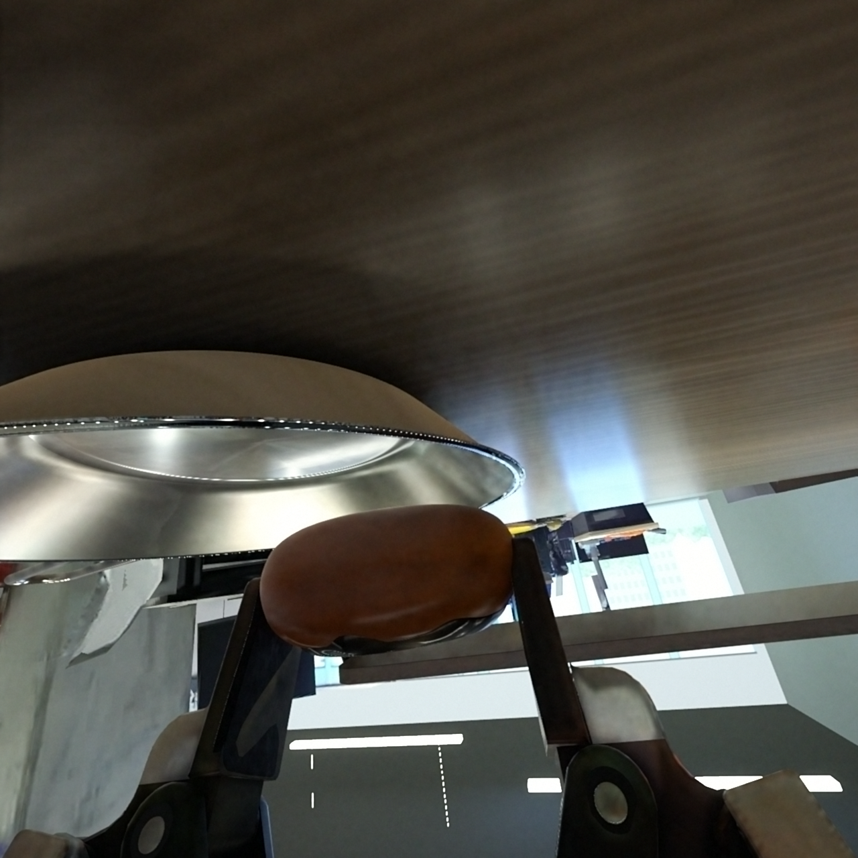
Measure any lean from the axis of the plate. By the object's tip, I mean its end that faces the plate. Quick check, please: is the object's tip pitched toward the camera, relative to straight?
No
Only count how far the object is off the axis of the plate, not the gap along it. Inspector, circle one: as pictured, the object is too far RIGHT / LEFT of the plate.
Right
